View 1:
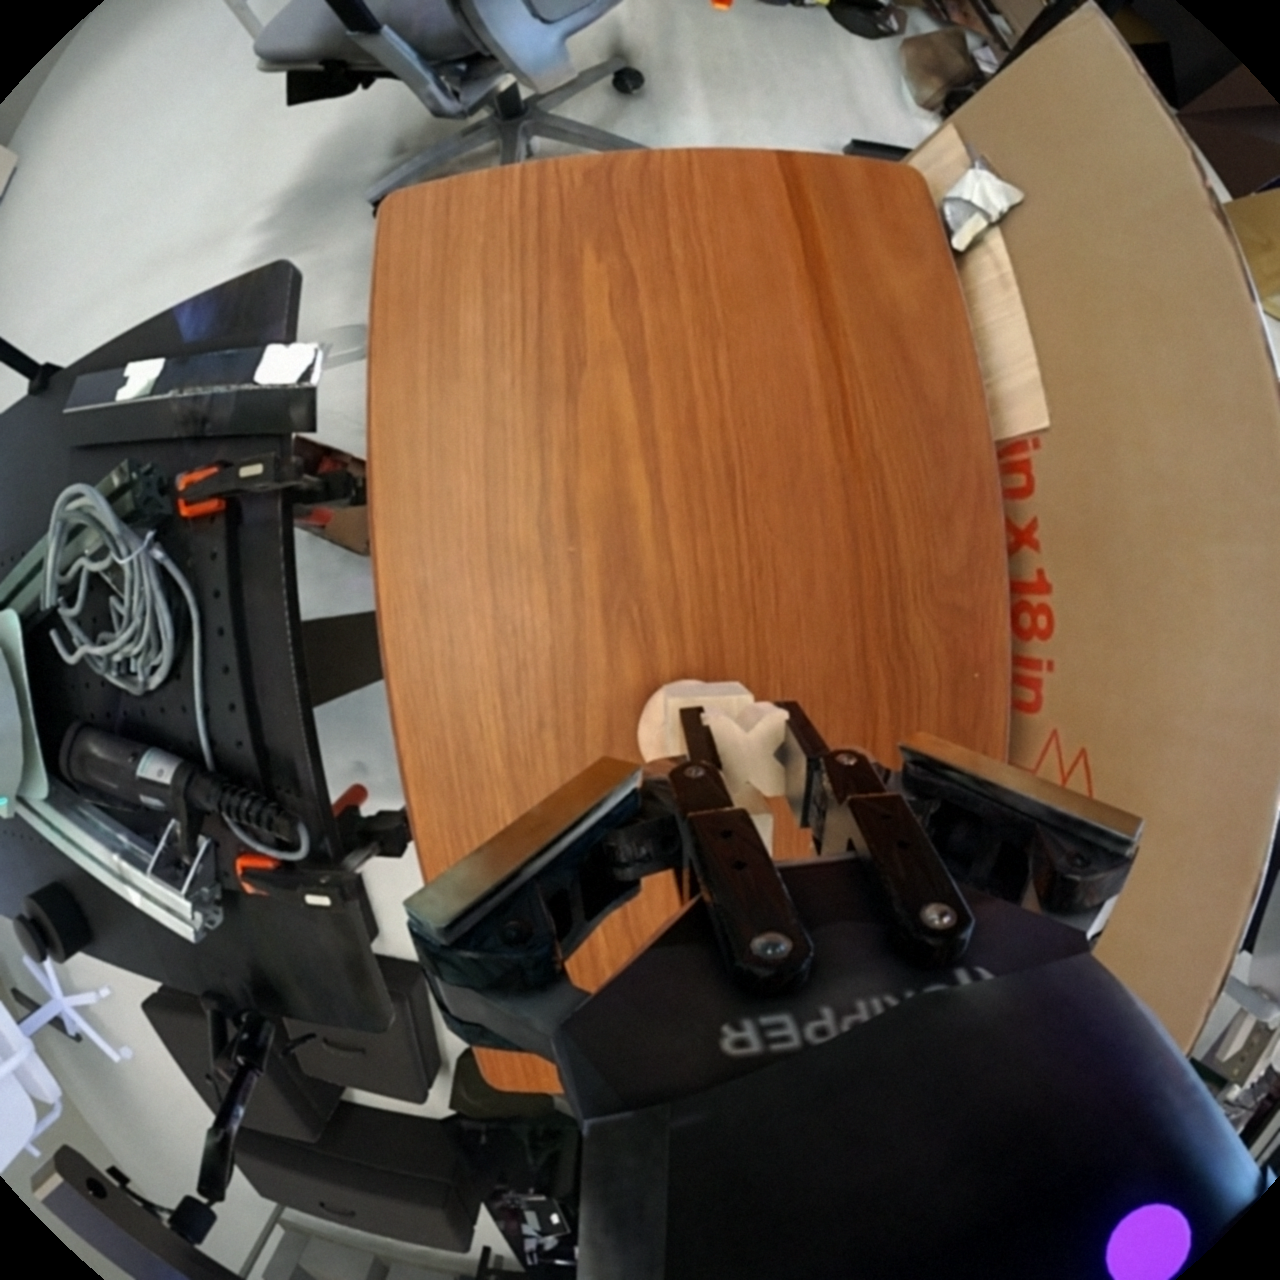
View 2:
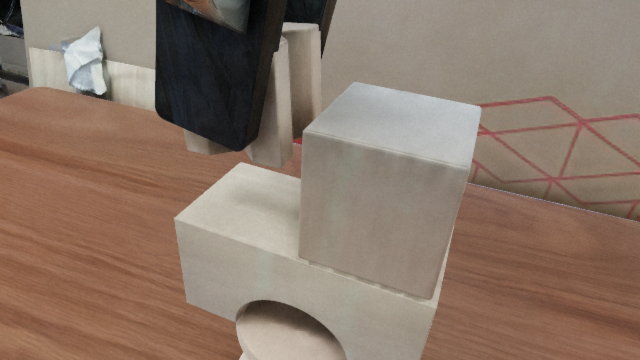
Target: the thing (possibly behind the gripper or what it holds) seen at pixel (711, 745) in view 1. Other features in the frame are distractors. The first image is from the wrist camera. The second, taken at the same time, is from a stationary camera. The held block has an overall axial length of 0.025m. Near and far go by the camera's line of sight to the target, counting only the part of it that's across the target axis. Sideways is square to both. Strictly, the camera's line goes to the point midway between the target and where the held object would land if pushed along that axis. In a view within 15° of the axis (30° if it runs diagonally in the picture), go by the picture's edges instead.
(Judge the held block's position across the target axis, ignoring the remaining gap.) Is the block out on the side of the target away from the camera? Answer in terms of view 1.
No

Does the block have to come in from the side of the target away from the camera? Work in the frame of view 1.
No

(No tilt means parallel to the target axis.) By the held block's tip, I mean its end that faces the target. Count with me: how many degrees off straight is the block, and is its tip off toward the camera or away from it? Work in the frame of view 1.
4 degrees, away from the camera.

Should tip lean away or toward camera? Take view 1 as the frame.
toward

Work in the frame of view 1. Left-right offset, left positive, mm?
-6.7 mm

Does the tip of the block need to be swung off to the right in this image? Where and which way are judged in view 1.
Yes.

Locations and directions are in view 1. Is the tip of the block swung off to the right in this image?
No.
